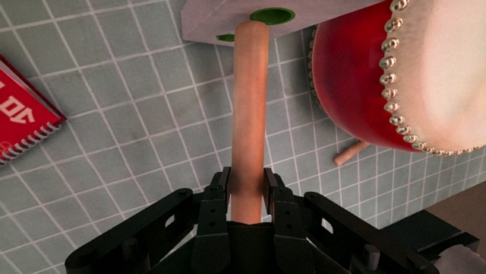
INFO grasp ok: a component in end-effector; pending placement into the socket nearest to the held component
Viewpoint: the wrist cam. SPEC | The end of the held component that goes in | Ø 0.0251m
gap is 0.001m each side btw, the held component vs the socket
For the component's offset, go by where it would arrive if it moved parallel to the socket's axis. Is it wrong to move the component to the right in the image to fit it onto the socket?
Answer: No
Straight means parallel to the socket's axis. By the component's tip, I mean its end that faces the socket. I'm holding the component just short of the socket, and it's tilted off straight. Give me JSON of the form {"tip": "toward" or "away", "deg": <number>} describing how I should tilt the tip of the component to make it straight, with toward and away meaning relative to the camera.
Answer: {"tip": "toward", "deg": 4}
